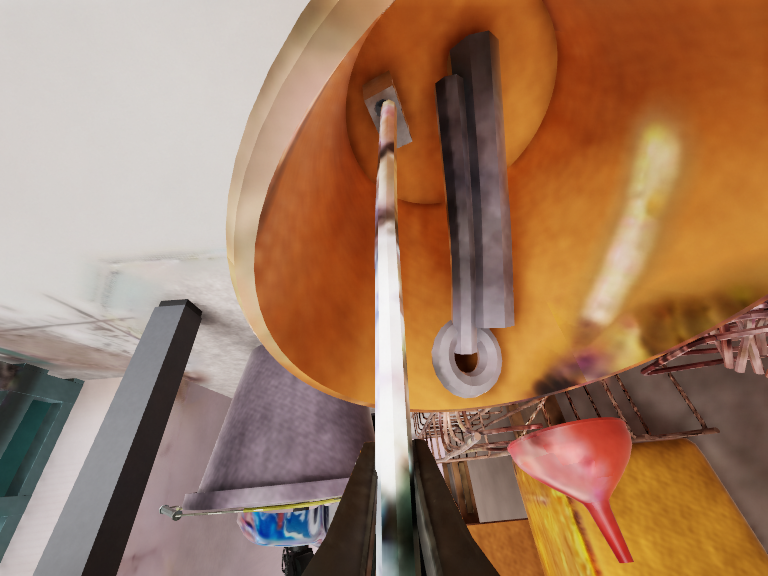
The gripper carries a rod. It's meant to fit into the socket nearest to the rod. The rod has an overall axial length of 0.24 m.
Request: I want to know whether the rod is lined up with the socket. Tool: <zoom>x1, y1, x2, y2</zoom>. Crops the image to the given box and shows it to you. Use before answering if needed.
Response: <zoom>340, 60, 440, 160</zoom>
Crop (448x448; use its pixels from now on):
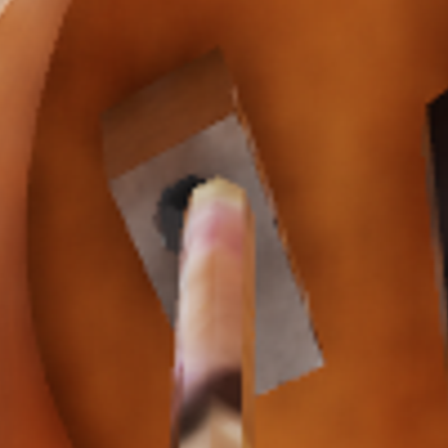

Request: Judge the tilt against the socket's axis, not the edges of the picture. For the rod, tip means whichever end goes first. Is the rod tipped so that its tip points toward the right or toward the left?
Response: Its tip points toward the right.

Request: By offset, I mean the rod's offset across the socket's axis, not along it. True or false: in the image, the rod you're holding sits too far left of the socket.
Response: False
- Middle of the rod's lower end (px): (218,216)
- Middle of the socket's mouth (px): (192,218)
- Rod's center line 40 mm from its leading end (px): (222,366)
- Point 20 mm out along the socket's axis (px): (203,282)
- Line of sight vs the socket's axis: 22°
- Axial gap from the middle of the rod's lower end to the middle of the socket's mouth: 1.3 mm
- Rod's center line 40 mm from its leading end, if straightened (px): (247,354)
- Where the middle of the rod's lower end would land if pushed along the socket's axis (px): (218,212)
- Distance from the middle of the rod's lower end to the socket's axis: 3.9 mm
